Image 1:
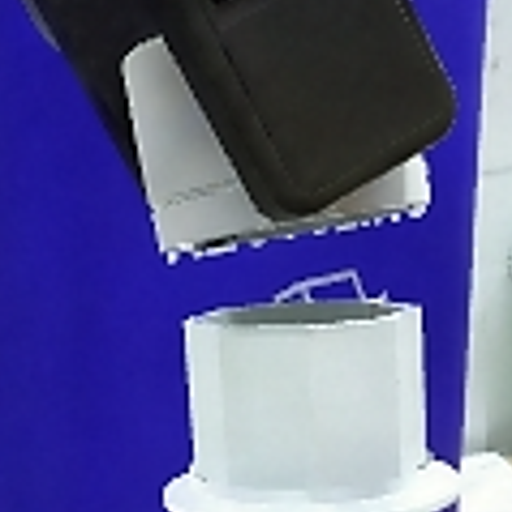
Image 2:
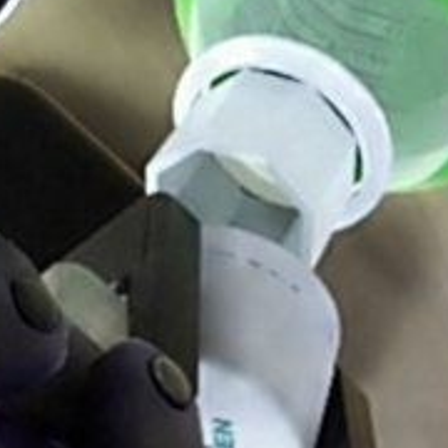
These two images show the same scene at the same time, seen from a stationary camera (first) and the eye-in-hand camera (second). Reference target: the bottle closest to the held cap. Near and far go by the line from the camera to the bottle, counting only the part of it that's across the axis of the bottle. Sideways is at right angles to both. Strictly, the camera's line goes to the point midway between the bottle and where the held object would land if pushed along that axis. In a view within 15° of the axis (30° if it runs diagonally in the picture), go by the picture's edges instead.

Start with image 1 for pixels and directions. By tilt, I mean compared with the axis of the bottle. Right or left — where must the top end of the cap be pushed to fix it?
It must be pushed to the right.
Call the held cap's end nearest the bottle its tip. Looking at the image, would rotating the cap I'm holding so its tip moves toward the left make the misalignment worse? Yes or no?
No
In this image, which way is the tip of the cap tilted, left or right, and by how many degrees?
Right, 7.5 degrees
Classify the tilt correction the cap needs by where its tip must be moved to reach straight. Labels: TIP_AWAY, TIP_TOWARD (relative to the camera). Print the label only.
TIP_AWAY
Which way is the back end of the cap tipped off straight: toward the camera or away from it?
The back end is tipped away from the camera.
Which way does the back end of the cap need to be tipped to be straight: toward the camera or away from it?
The back end needs to be tipped toward the camera.
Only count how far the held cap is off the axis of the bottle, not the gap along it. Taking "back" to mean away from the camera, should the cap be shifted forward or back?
forward
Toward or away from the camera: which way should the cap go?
Toward the camera
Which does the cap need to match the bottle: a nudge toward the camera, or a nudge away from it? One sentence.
It needs a nudge toward the camera.
